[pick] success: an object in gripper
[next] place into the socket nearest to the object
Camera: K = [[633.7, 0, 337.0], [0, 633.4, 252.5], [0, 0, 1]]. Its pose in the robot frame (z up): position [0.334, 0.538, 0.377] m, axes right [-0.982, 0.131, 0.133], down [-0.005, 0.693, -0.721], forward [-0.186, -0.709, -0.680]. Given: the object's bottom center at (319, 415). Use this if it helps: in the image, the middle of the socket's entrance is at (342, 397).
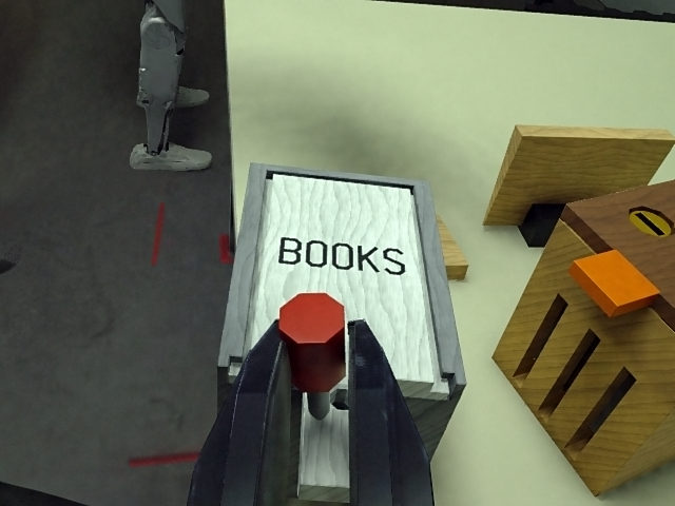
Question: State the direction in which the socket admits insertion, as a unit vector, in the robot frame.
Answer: [0.00, 0.00, -1.00]

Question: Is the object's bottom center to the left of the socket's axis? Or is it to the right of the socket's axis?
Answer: Left

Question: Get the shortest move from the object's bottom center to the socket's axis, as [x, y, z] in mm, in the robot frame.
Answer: [-7.6, -6.7, 0.0]

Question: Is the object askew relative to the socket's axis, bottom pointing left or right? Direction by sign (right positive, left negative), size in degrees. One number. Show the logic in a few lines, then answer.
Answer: Bottom at (319, 415)
30 mm back along its center line: (314, 350)
If it were straight, that would be at (333, 348)
The difference has a component of 18.2 px left
At about 4.1 px/mm, that's 18.2 / 4.1 = 4.4 mm
Its top leans asin(4.4 / 30) = 8° that way, so its bottom points right
=> 8

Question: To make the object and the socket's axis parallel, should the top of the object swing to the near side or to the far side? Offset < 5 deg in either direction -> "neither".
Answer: neither

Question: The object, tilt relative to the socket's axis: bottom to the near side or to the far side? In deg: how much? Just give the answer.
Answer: Far side, 3 deg

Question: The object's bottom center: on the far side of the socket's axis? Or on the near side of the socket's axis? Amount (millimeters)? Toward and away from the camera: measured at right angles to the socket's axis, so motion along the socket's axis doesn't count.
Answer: Near side, 8.8 mm

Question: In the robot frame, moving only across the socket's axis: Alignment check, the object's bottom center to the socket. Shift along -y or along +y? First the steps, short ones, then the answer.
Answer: Move right ≈ 5.2 mm, along [-0.95, 0.31, 0.00]
Move to the far side ≈ 8.8 mm, along [-0.31, -0.95, 0.00]
y: 5.2 × 0.31 + 8.8 × -0.95 = -6.7 mm
=> -y

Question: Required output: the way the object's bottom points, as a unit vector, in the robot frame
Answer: [-0.16, -0.01, -0.99]
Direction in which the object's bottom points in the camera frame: [0.02, 0.71, 0.70]
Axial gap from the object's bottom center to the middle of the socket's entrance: 1.6 mm
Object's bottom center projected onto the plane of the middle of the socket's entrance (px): (319, 418)
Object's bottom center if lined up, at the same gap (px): (343, 394)
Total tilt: 9 deg
